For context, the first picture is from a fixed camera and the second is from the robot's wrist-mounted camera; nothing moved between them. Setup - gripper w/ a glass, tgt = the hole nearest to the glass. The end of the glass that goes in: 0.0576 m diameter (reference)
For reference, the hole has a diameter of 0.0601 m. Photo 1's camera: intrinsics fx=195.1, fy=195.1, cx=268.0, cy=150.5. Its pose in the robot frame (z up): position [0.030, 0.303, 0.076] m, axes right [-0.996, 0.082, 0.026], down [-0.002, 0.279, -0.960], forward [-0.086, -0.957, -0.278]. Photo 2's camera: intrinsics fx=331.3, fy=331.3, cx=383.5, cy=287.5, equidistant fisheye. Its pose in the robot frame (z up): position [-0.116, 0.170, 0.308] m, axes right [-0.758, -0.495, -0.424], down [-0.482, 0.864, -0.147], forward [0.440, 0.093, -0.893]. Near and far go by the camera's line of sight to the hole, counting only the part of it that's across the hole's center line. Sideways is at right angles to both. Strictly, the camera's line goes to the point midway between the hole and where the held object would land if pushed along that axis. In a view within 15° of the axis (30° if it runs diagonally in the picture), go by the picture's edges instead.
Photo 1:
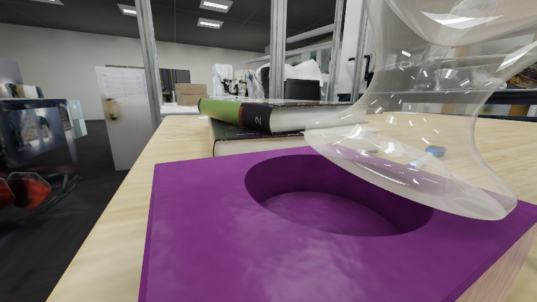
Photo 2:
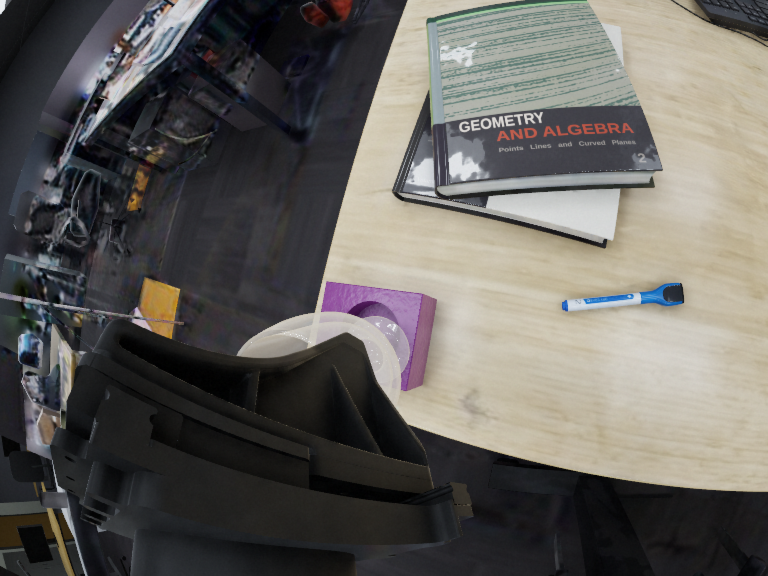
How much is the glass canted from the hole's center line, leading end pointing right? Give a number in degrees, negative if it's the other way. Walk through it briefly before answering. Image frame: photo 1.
Leading end at x=385, y=159
30 mm back along its center line: x=433, y=66
If it were straight, that would be at x=404, y=63
The difference has a component of 29.9 px right
At about 4.2 px/mm, that's 29.9 / 4.2 = 7.1 mm
Its tail end leans asin(7.1 / 30) = 14° that way, so its leading end points left
=> -14
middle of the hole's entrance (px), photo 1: x=327, y=178
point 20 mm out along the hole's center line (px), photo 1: x=334, y=123
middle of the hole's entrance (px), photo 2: x=368, y=334
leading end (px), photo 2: x=376, y=349
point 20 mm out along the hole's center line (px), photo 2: x=357, y=333
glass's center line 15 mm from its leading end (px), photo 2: x=370, y=353
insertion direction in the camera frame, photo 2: [0.42, 0.15, 0.89]
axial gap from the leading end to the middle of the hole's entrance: 8.7 mm
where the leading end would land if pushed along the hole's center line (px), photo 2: x=381, y=349
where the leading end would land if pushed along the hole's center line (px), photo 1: x=380, y=183
